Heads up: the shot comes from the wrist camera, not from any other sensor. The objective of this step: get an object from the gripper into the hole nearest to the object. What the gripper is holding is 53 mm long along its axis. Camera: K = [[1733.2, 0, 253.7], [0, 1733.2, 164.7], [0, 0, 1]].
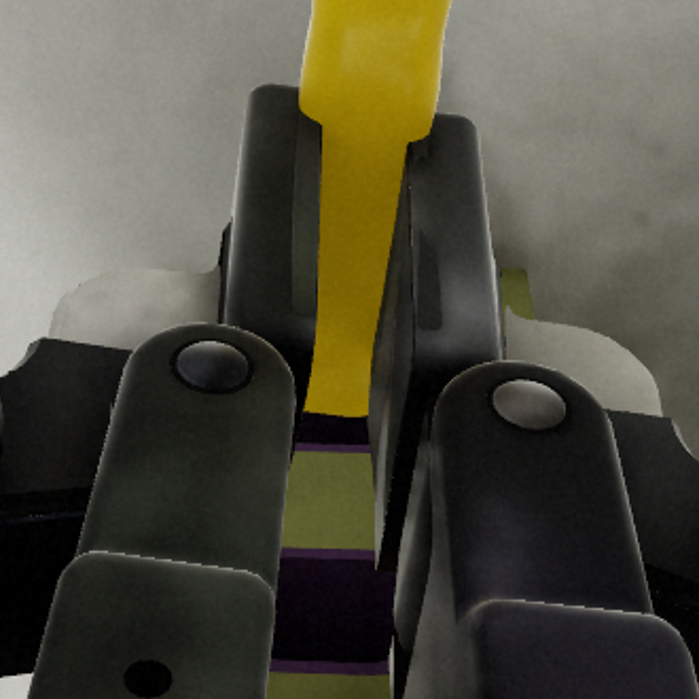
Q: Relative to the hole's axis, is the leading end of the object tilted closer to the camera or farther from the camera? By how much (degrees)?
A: Farther, 9°
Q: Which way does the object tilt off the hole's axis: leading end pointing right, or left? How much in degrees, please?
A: Left, 6°
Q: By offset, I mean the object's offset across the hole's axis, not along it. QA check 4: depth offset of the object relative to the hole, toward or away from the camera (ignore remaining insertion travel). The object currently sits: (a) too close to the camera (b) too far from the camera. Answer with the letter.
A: b
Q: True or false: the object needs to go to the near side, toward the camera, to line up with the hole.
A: True
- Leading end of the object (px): (327, 391)
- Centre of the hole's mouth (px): (326, 607)
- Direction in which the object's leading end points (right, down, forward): [-0.08, 0.86, 0.50]
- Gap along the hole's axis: 22.1 mm
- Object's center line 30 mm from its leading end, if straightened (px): (327, 93)
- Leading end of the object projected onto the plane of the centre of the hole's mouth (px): (328, 587)
